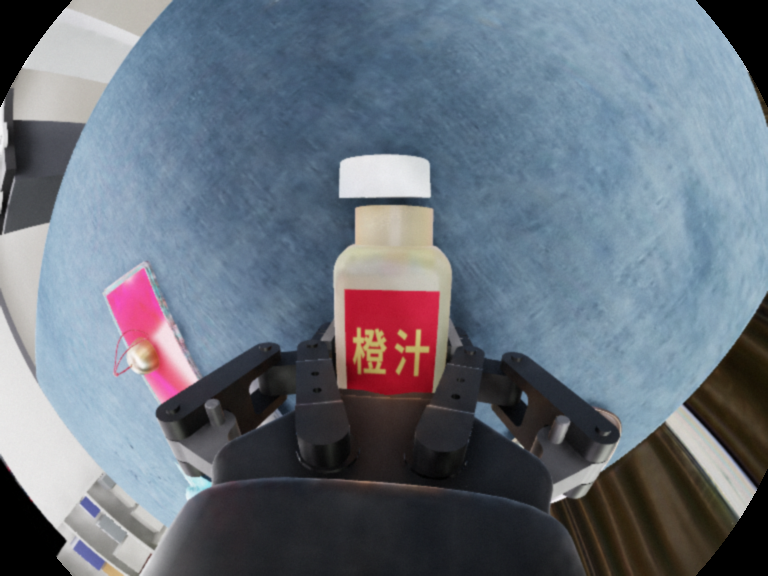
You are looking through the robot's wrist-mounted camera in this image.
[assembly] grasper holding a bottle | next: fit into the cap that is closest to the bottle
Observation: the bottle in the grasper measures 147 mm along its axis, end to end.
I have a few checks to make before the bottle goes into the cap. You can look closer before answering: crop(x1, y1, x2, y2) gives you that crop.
crop(270, 150, 540, 420)
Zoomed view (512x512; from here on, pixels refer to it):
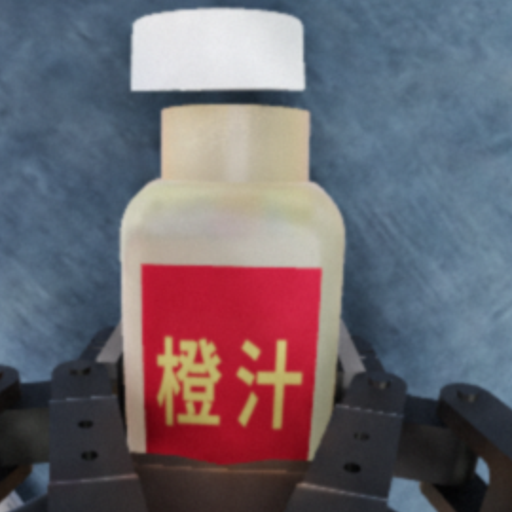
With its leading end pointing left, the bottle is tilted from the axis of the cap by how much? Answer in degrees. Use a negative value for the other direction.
-1
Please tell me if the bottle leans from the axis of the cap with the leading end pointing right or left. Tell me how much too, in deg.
1° right
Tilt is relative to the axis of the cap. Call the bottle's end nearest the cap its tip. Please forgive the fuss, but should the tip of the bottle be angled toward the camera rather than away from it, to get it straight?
Yes
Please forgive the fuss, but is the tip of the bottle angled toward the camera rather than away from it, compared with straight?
No
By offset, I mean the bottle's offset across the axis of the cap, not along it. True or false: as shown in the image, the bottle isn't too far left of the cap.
True
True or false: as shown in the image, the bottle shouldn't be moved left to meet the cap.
False
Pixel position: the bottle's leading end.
x=235, y=111
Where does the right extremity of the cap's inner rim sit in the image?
x=295, y=89
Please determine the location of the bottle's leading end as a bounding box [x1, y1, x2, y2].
[161, 104, 309, 117]
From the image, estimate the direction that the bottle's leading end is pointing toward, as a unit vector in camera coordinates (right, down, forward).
[0.01, -0.98, -0.18]
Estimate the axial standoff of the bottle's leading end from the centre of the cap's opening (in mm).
5.4
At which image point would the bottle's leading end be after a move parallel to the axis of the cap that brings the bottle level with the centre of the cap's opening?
x=235, y=89
